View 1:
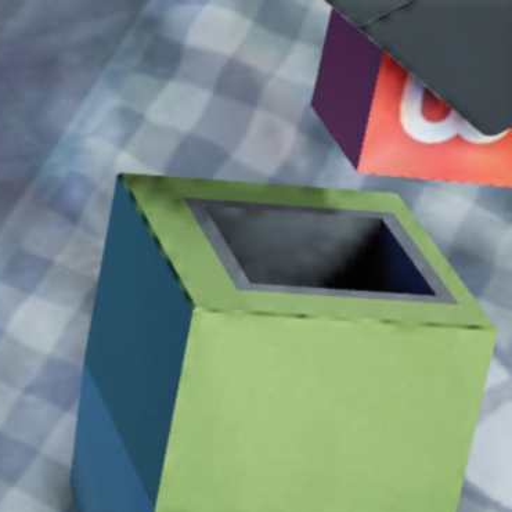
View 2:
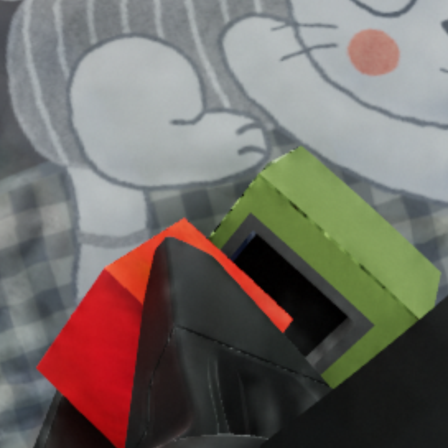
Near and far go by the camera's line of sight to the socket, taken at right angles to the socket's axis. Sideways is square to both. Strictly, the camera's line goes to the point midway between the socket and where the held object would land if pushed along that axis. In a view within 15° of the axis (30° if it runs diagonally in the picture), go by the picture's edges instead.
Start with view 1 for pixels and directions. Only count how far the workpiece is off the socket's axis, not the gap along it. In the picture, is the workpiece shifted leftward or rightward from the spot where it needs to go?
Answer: It's shifted rightward.
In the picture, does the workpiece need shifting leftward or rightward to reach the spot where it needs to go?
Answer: It needs shifting leftward.
